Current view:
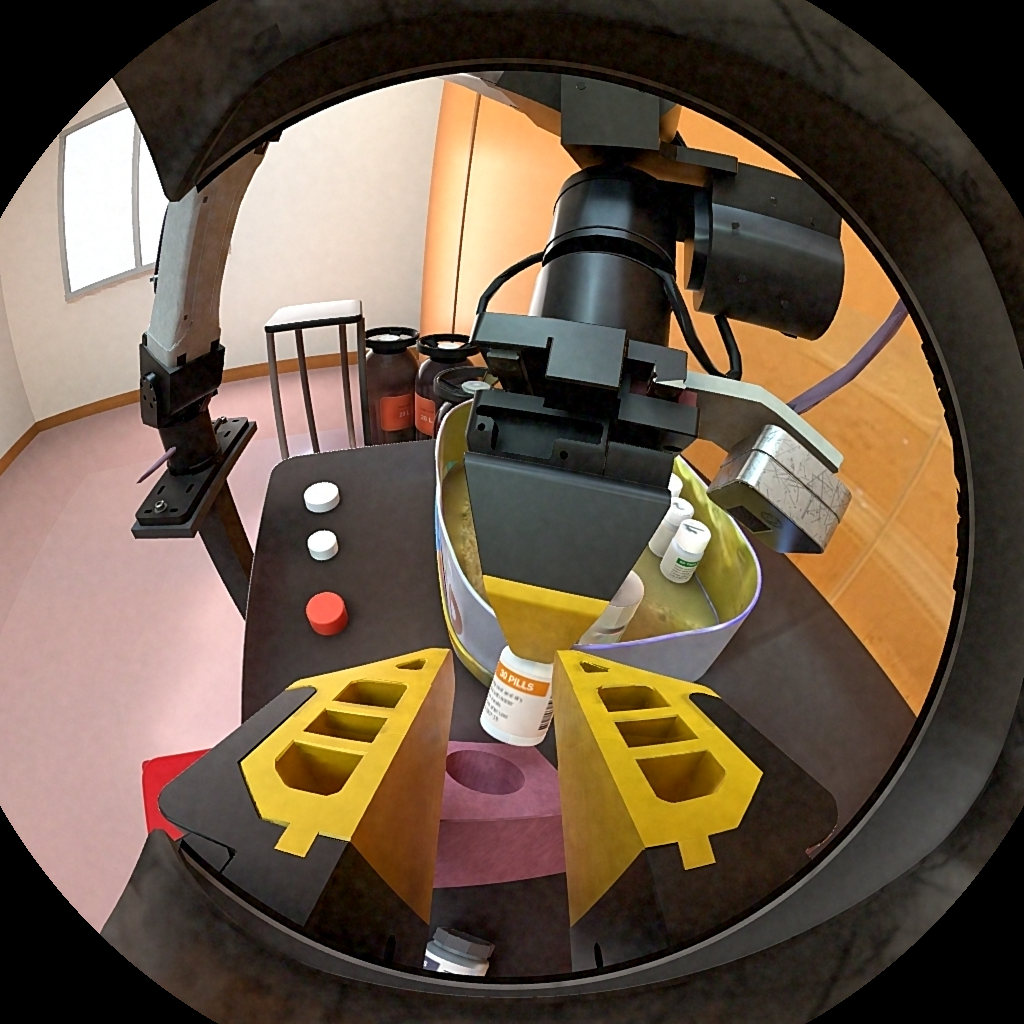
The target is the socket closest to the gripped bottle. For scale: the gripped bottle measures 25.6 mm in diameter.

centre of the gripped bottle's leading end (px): (511, 729)
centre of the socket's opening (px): (484, 770)
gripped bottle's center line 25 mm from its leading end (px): (531, 673)
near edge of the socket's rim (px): (477, 791)
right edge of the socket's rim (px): (525, 781)
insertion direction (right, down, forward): [-0.26, 0.96, -0.09]
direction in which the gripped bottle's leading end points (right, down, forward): [-0.29, 0.96, -0.03]
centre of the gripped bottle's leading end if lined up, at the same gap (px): (494, 737)
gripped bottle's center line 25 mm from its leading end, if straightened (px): (529, 672)
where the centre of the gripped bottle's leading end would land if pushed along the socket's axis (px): (501, 761)

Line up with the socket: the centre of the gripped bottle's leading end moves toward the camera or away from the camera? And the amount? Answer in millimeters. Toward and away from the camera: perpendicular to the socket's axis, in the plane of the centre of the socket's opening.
toward, 11.0 mm

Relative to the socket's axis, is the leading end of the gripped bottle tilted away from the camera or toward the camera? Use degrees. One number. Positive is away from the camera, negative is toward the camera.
3

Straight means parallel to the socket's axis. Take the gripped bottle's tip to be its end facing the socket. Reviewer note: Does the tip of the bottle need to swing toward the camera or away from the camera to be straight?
The tip needs to swing 3° toward the camera.

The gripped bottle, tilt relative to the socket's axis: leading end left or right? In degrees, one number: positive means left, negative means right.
2

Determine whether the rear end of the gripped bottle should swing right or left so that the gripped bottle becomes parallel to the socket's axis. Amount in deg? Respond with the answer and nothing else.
left, 2 degrees

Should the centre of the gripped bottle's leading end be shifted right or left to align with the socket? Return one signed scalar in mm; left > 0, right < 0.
5.1
